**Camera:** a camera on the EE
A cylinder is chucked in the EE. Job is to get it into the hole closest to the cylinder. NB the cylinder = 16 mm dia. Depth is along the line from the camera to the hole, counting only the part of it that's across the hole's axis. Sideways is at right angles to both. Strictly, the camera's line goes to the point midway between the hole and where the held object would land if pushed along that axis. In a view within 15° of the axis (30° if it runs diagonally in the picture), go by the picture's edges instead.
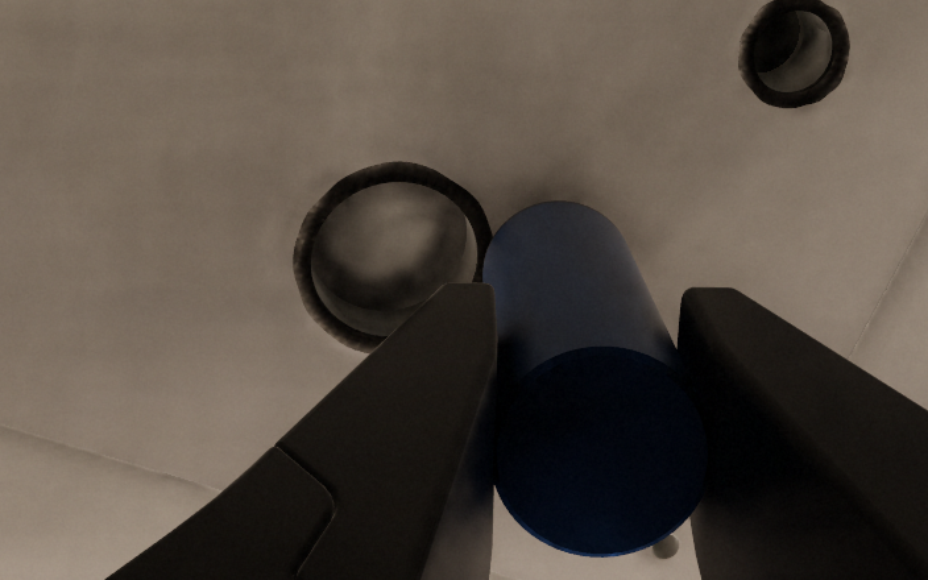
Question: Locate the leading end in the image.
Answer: (557, 272)
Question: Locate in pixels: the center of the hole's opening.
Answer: (395, 262)
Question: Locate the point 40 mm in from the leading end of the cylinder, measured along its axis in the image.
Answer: (590, 408)
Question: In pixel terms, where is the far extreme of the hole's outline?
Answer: (428, 331)
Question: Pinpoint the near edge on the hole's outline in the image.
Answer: (360, 189)
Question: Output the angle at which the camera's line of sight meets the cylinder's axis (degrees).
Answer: 16°
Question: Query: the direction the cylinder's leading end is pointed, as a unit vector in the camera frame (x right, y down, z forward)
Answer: [0.03, -0.18, 0.98]
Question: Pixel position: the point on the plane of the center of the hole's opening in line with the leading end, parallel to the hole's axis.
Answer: (542, 248)
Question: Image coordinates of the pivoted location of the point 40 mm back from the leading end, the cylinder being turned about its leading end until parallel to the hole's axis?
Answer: (673, 463)
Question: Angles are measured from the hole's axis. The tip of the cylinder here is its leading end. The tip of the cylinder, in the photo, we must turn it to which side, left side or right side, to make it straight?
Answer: left
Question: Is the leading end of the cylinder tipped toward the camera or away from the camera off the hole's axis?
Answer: Away
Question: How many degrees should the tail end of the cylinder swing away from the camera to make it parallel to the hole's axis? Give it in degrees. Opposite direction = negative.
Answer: 10
